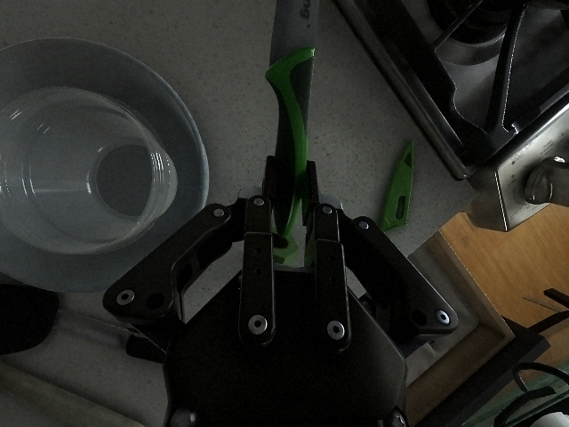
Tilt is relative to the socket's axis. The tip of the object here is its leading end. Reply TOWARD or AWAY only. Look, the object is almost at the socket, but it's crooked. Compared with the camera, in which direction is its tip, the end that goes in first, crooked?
AWAY
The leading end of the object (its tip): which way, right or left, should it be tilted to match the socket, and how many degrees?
Left, 14°
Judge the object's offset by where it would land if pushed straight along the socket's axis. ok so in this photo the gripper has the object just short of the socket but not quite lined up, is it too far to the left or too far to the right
too far to the right
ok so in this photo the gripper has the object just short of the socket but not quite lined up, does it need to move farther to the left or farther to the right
farther to the left
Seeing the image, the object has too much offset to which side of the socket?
The right
